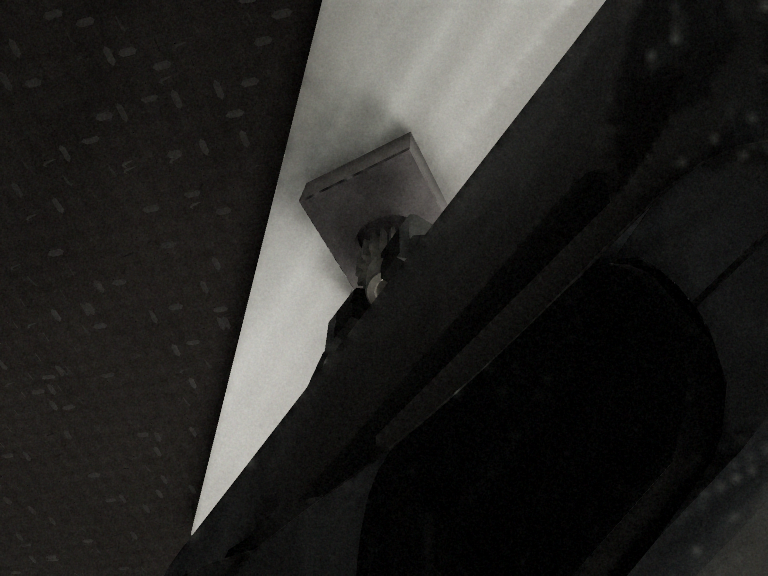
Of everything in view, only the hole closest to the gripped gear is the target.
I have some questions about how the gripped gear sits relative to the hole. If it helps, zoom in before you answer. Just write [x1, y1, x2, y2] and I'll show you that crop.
[330, 170, 480, 320]
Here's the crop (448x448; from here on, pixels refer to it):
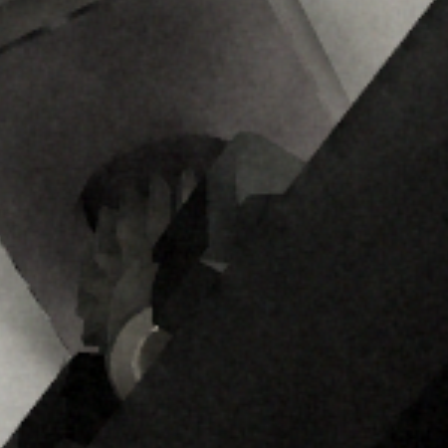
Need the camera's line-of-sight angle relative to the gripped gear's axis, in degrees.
28°
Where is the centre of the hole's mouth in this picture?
(185, 238)
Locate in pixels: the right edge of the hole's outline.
(299, 248)
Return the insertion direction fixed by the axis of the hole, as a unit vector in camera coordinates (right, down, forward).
[0.05, -0.50, 0.86]
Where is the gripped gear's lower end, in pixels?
(188, 265)
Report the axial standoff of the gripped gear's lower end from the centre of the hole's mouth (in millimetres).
1.1 mm
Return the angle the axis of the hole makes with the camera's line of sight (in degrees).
27°
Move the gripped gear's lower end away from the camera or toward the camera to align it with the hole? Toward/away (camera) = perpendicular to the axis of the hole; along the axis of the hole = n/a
toward
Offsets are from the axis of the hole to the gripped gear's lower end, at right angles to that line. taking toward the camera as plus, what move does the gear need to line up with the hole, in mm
+2.6 mm
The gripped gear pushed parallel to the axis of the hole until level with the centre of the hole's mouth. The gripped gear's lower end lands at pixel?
(188, 260)
